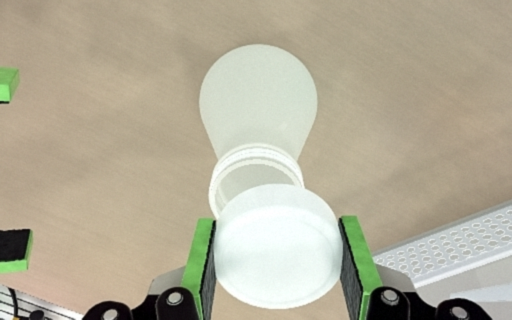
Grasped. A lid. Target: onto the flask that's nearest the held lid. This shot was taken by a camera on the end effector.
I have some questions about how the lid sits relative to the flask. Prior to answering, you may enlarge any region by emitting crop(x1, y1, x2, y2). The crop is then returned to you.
crop(170, 100, 390, 320)
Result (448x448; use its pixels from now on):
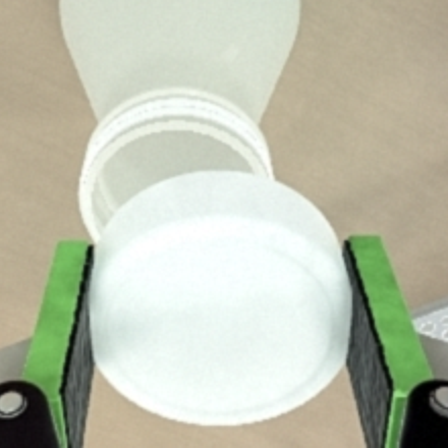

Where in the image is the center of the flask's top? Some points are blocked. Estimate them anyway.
(178, 207)

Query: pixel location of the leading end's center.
(216, 273)

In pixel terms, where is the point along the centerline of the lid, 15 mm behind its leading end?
(219, 321)

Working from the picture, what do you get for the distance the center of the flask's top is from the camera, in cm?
18.2 cm

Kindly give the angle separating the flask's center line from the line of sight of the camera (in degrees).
32 degrees

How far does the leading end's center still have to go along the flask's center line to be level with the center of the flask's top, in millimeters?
18.6 mm

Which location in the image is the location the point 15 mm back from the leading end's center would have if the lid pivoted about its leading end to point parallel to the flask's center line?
(219, 319)

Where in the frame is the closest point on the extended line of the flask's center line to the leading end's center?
(177, 253)

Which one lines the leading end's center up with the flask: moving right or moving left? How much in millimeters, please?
Left, 8.4 mm

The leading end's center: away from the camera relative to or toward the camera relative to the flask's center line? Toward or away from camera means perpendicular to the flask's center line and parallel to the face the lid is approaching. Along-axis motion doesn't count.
Away

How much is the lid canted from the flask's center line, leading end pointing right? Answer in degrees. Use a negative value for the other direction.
+1

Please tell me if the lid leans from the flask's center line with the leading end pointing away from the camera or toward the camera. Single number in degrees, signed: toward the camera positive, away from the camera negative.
+2

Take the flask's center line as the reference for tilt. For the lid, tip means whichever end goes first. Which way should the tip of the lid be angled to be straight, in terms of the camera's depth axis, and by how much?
Away from the camera, 2°

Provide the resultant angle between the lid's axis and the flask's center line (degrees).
2 degrees
